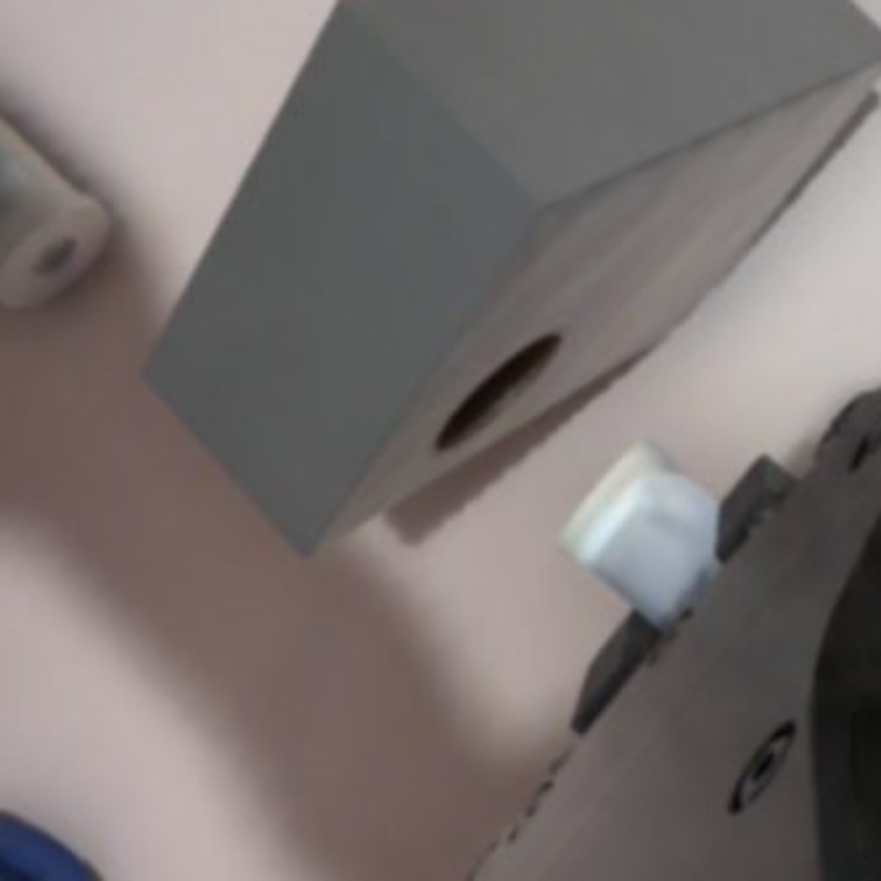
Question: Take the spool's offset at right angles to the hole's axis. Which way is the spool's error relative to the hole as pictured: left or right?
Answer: Right
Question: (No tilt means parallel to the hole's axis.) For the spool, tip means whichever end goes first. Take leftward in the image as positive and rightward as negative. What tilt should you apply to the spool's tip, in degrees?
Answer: -6°
